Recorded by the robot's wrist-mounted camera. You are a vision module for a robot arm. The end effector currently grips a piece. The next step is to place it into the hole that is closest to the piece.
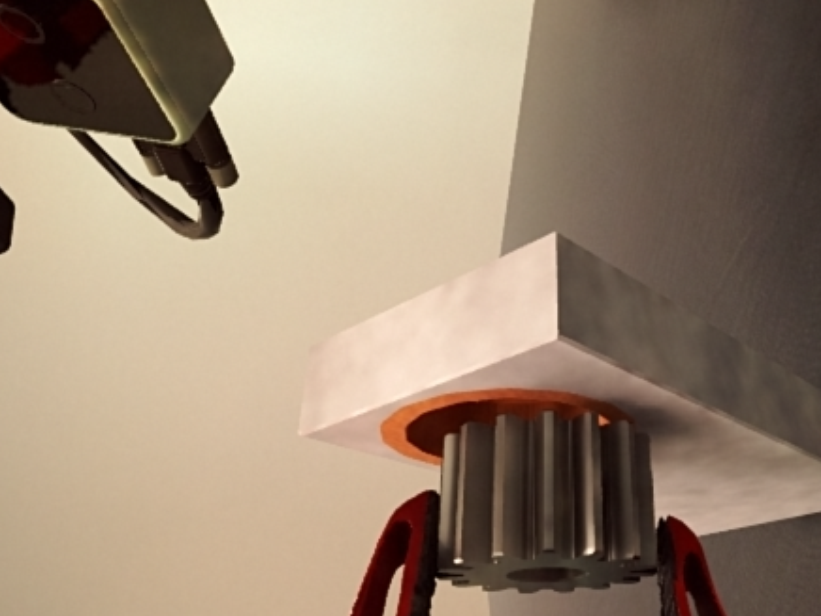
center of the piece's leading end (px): [547, 445]
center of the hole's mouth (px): [510, 435]
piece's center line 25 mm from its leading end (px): [547, 573]
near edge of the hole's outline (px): [507, 398]
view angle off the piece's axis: 72 degrees
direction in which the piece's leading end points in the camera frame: [-0.03, -0.87, 0.50]
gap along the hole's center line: 4.2 mm
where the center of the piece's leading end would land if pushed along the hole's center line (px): [546, 425]
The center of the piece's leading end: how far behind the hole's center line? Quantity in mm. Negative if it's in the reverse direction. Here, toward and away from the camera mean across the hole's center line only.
-6.1
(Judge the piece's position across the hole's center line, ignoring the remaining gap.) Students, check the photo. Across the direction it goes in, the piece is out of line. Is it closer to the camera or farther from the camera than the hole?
Closer
